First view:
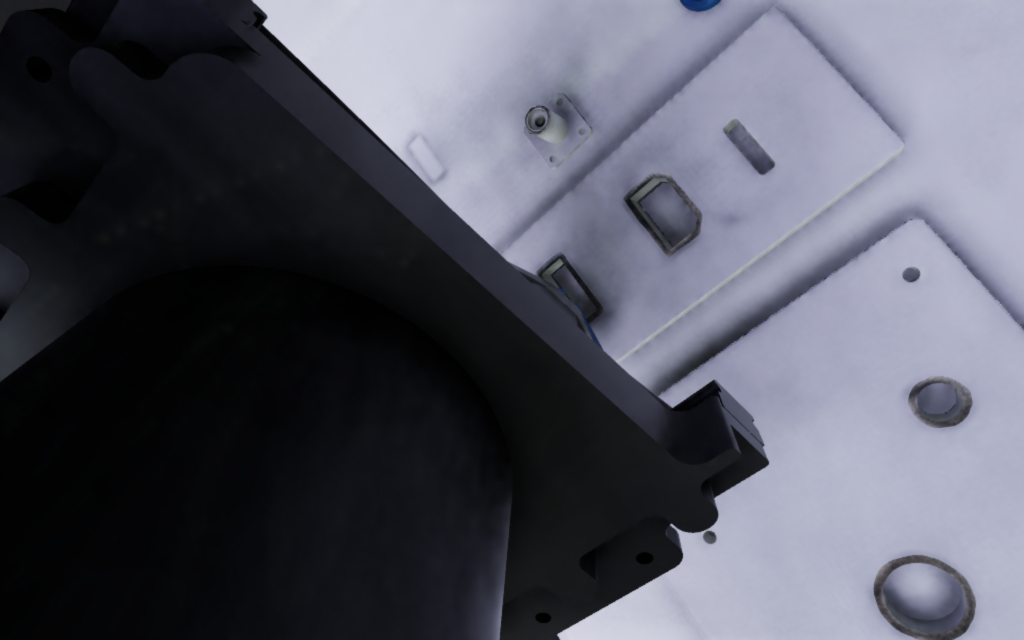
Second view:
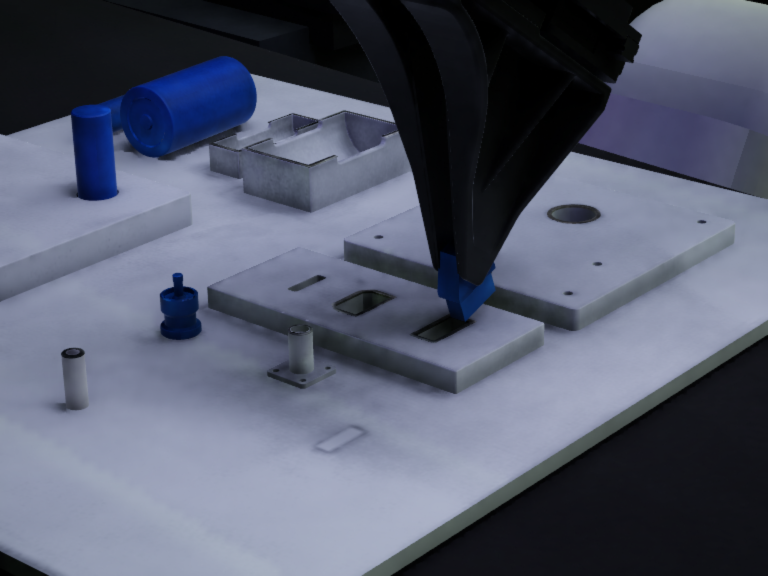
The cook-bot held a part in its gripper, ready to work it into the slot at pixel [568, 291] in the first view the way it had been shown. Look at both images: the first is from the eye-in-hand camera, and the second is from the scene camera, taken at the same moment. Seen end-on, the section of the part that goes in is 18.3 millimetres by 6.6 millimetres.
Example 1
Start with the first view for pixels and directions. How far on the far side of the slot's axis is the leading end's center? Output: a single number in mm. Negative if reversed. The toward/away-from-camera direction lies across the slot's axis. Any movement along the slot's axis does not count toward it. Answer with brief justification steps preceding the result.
The first view: leading end at (582, 334), slot at (568, 291)
The second view: leading end at (473, 303), slot at (442, 328)
Let g be the gap along the axis, d the offset away from the first view's camera, and s the offset downward in the first view
s ≈ 13.3 mm
In the first view it looks -4.0 mm out along the axis: 0.36 g + 0.93 d - 0.08 s = -4.0
In the second view it looks 8.5 mm out along the axis: 0.91 g - 0.39 d + 0.14 s = 8.5
Solving: g = 5.1 mm, d = -5.1 mm
=> -5.1
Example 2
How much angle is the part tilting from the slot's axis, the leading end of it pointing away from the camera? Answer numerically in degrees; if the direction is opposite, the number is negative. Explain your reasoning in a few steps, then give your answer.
Leading end at (582, 334)
10 mm back along its center line: (564, 327)
If it were straight, that would be at (570, 337)
The difference has a component of 5.7 px further from the camera
At about 3.3 px/mm, that's 5.7 / 3.3 = 1.7 mm
Its rear end leans asin(1.7 / 10) = 10° that way, so its leading end points nearer to the camera
=> -10
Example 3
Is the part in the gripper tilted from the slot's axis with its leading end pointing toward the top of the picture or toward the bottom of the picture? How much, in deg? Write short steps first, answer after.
Leading end at (582, 334)
10 mm back along its center line: (564, 327)
If it were straight, that would be at (570, 337)
The difference has a component of 10.2 px toward the top of the picture
At about 3.54 px/mm, that's 10.2 / 3.54 = 2.9 mm
Its rear end leans asin(2.9 / 10) = 17° that way, so its leading end points toward the bottom of the picture
=> Down, 17°
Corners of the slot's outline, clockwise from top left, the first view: (539, 274), (559, 257), (598, 309), (577, 326)
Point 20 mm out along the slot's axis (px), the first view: (542, 292)
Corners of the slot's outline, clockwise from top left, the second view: (414, 334), (451, 315), (470, 321), (434, 341)
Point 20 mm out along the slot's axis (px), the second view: (442, 275)
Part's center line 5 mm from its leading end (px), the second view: (470, 292)
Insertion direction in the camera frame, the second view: [0.02, 0.92, 0.40]
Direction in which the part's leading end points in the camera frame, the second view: [0.24, 0.76, 0.60]
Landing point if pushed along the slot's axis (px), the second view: (473, 316)
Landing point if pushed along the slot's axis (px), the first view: (588, 333)
